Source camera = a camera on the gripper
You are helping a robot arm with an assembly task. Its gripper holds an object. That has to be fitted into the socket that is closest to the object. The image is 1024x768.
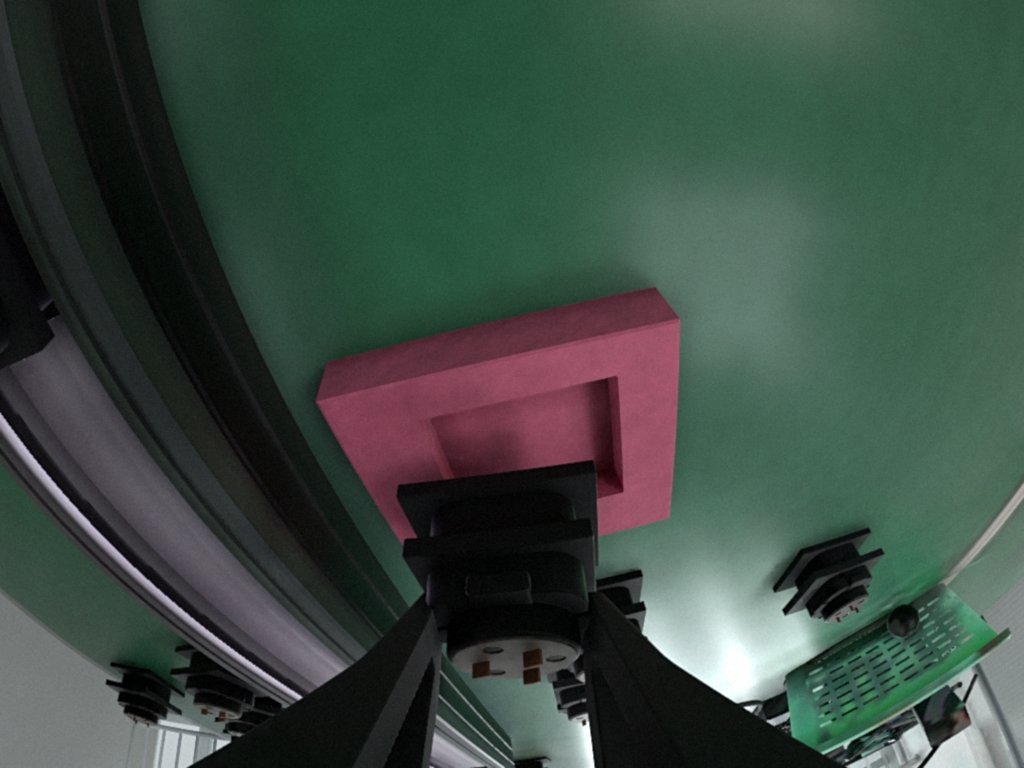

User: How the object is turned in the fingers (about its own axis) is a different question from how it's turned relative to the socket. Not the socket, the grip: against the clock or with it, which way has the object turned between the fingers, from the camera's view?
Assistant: against
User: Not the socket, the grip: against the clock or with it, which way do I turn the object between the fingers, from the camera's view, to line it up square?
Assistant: with
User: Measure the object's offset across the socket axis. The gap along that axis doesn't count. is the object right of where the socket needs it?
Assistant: no
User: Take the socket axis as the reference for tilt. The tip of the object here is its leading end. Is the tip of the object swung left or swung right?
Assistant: It's swung right.
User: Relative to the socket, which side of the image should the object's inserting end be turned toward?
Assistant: Left
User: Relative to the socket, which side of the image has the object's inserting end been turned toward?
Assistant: Right
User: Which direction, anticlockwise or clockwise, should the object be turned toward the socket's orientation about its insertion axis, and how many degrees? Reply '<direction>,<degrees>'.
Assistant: anticlockwise,2.2
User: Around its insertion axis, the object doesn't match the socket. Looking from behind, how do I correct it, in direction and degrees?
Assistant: Counter-clockwise by 2.2°
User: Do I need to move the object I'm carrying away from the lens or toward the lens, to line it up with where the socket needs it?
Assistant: I need to move it toward the lens.
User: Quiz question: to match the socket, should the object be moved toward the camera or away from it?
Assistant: Toward it
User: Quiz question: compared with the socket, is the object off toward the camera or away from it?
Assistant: Away from it
